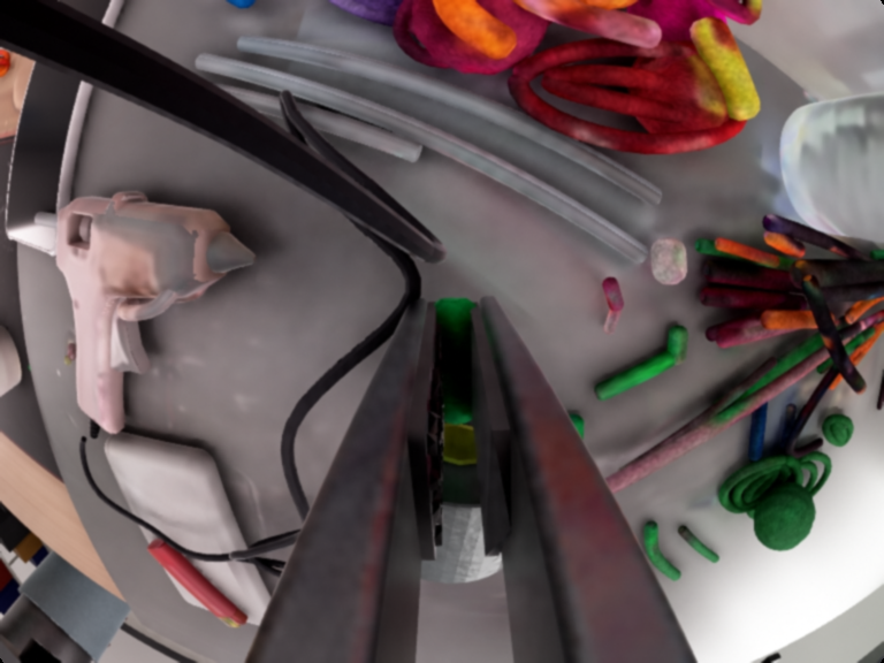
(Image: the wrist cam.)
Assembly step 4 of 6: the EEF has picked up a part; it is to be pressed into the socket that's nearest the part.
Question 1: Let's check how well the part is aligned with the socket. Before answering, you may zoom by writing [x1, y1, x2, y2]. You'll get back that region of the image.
[230, 220, 560, 550]
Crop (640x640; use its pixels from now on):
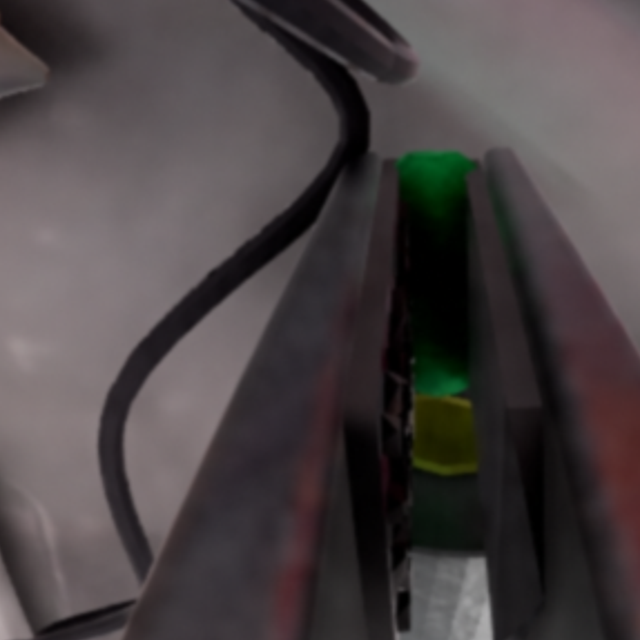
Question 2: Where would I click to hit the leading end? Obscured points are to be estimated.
(438, 386)
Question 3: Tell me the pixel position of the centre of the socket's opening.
(440, 430)
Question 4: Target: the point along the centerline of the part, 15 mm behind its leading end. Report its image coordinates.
(435, 268)
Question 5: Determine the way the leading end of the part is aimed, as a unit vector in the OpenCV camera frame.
[0.03, 0.98, 0.17]
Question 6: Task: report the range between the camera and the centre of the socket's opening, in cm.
10.3 cm
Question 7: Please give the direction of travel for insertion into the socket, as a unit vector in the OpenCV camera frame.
[-0.13, 0.95, 0.29]
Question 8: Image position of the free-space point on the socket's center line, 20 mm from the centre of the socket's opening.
(463, 299)
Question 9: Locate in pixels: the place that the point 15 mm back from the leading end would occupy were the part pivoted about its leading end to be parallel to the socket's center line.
(457, 274)
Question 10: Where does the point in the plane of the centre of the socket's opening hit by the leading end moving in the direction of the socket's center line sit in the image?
(426, 458)
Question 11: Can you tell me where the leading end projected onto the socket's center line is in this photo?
(452, 361)
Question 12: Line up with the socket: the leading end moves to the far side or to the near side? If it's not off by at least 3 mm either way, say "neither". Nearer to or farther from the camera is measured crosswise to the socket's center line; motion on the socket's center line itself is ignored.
far side
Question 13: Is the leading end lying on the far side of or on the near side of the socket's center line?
near side
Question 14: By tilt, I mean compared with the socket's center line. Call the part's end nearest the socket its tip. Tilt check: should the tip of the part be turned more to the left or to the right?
left
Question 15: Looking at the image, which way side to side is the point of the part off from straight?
Right
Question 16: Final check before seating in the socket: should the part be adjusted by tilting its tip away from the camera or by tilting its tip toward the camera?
It should be adjusted by tilting its tip 6° away from the camera.
